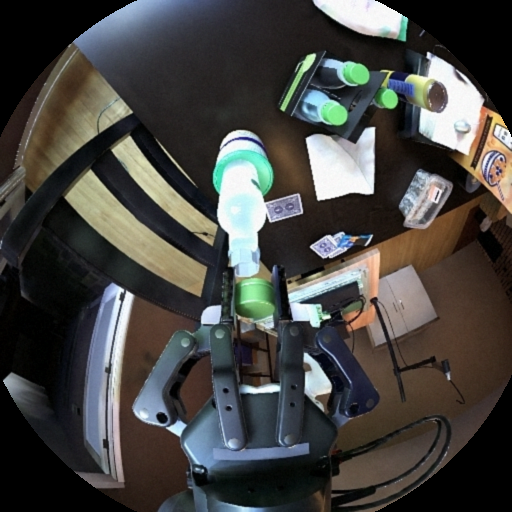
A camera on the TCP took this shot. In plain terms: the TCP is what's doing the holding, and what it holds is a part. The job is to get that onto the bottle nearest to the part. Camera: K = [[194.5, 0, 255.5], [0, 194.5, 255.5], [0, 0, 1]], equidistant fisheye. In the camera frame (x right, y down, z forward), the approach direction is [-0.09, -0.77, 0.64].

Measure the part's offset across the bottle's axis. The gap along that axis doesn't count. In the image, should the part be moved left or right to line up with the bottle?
Left

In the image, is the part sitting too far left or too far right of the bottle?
Right

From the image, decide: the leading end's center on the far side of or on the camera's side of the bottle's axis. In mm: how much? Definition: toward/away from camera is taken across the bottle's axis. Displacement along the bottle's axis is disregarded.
camera's side, 4.8 mm

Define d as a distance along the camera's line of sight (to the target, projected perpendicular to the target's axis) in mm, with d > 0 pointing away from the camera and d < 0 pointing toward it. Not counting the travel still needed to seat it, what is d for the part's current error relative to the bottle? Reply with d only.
-4.8

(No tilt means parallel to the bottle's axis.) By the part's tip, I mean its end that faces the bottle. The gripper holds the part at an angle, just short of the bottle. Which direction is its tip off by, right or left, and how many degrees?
Right, 3 degrees

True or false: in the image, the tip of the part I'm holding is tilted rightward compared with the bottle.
True

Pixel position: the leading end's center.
(254, 289)

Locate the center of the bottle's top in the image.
(245, 269)

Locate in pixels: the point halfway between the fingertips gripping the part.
(253, 273)

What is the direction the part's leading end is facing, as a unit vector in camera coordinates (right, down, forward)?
[-0.03, -0.76, 0.65]

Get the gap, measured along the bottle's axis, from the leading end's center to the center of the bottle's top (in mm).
20.9 mm

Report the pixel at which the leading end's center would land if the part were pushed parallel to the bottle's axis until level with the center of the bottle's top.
(251, 264)
